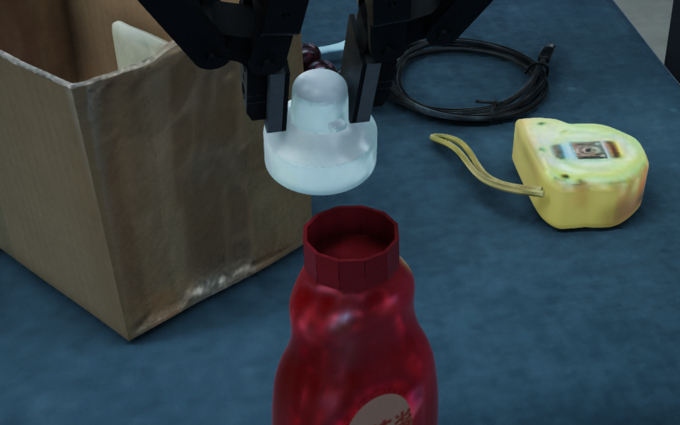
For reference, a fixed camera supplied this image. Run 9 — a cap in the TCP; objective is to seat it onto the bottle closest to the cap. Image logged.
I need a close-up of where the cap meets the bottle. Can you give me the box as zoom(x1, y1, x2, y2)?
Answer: zoom(200, 50, 500, 350)
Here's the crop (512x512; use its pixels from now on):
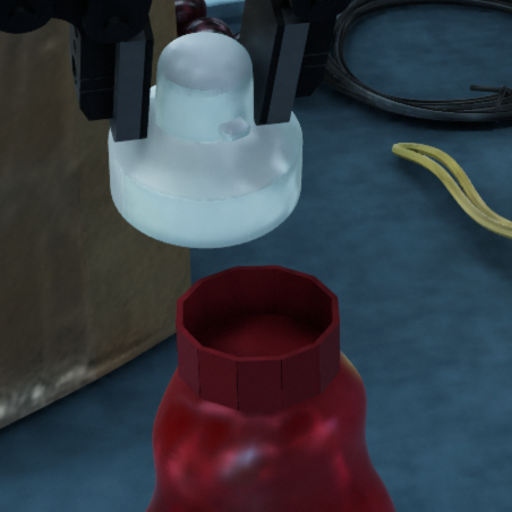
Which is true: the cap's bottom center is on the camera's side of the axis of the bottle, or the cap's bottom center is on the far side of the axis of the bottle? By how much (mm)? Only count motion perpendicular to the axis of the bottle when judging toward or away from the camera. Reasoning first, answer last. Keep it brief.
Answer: Bottom at (205, 185), bottle at (257, 311)
Gap along the axis ≈ 18.2 mm
Pushed straight on, it lands at (208, 253)
Its miss has a component of 59.0 px away from the camera
Scale that way ≈ 2.62 px/mm
Offset = 59.0 / 2.62 = 22.5 mm
Answer: Far side, 22.5 mm
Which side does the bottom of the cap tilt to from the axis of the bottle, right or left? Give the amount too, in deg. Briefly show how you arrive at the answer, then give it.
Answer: Bottom at (205, 185)
30 mm back along its center line: (204, 77)
If it were straight, that would be at (201, 66)
The difference has a component of 3.7 px right
At about 4.74 px/mm, that's 3.7 / 4.74 = 0.8 mm
Its upper end leans asin(0.8 / 30) = 2° that way, so its bottom points left
Answer: Left, 2 degrees
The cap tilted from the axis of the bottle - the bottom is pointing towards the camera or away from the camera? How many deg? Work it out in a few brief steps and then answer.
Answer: Bottom at (205, 185)
30 mm back along its center line: (204, 77)
If it were straight, that would be at (201, 66)
The difference has a component of 10.0 px towards the camera
At about 2.35 px/mm, that's 10.0 / 2.35 = 4.3 mm
Its upper end leans asin(4.3 / 30) = 8° that way, so its bottom points away from the camera
Answer: Away, 8 degrees
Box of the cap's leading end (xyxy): [110, 125, 300, 249]
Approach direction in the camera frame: [0.02, 0.82, 0.58]
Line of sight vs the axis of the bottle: 54 degrees
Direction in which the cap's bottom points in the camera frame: [0.00, 0.73, 0.69]
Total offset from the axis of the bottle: 24.8 mm
